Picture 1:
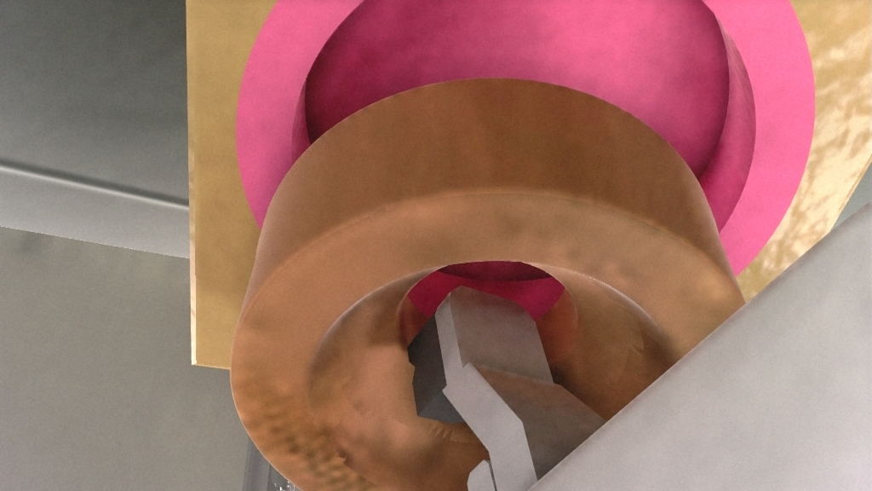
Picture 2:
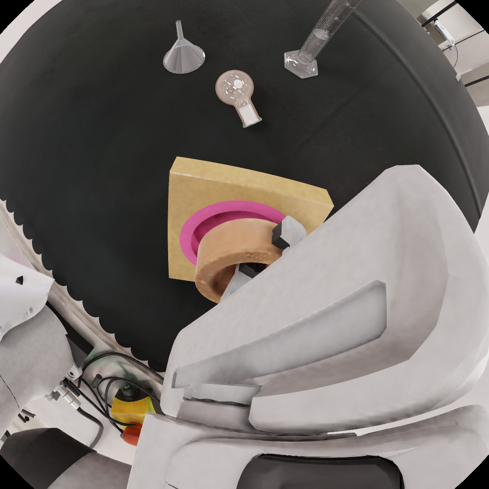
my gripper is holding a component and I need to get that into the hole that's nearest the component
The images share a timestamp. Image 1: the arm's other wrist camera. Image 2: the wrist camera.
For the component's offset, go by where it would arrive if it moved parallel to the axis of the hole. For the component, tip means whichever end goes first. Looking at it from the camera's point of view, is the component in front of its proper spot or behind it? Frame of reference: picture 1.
behind
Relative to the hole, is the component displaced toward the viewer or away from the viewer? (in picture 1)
Away from the viewer
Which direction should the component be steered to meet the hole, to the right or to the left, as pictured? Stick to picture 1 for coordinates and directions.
It should be steered to the right.
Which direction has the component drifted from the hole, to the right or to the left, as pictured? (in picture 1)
It has drifted to the left.
